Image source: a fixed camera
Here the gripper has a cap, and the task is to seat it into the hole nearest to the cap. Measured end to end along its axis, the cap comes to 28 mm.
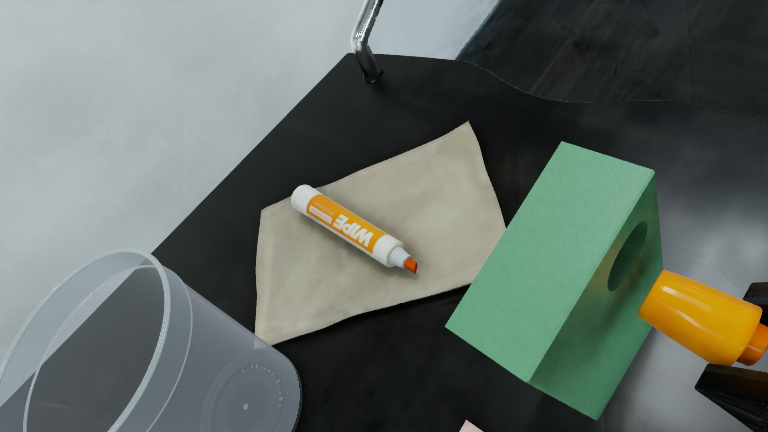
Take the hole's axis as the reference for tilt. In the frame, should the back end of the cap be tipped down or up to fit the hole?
up

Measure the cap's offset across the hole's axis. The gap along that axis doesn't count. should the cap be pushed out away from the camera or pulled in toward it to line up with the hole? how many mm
pulled in toward the camera, 11.9 mm

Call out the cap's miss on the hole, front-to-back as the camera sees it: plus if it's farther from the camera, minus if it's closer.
+11.9 mm

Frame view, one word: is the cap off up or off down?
down

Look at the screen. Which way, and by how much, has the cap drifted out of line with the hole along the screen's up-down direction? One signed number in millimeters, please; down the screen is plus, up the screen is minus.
+6.3 mm

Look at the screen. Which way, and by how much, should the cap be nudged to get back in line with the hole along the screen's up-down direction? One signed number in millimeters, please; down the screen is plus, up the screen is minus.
-6.3 mm

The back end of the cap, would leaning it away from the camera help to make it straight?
No
